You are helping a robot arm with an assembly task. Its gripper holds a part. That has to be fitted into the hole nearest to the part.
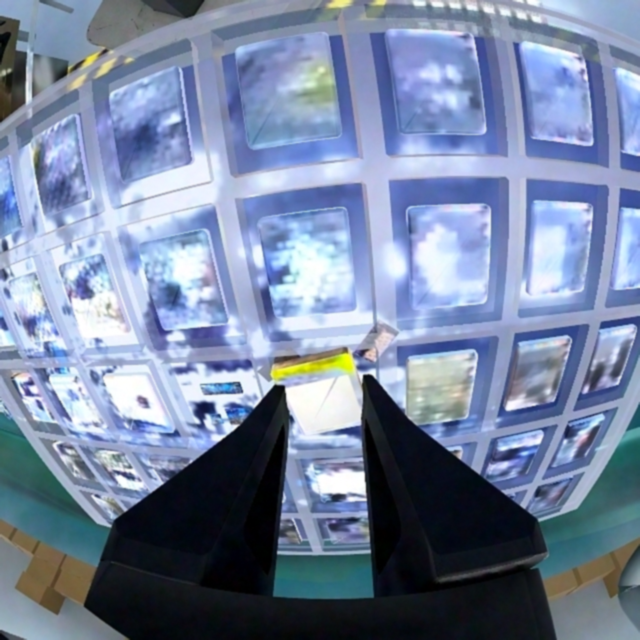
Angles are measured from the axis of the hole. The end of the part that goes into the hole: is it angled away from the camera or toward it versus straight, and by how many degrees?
Toward the camera, 3°
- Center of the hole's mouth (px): (330, 406)
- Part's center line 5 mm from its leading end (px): (323, 400)
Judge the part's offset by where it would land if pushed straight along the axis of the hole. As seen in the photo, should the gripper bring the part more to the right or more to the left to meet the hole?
It should bring it more to the right.
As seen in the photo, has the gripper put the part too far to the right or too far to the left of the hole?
It has put it too far to the left.
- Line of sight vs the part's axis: 42°
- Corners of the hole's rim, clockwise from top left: (267, 357), (378, 347), (381, 445), (291, 450)
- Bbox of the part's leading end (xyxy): [270, 344, 371, 427]
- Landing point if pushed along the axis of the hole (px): (324, 387)
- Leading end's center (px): (324, 390)
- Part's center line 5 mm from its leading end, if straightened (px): (323, 399)
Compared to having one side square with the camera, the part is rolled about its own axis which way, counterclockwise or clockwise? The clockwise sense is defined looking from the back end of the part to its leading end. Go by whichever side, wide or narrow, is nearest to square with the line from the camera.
Counterclockwise
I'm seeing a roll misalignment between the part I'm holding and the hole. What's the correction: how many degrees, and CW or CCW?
11° CW
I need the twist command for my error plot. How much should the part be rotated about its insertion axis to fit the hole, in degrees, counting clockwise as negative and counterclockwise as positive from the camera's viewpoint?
-11°
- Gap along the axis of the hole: 0.0015 m
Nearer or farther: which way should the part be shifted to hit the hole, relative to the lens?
Farther
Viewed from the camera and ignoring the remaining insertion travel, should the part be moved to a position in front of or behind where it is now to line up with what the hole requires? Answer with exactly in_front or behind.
behind
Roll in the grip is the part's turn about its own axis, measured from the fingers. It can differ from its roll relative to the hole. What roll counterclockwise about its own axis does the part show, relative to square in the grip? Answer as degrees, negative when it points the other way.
+17
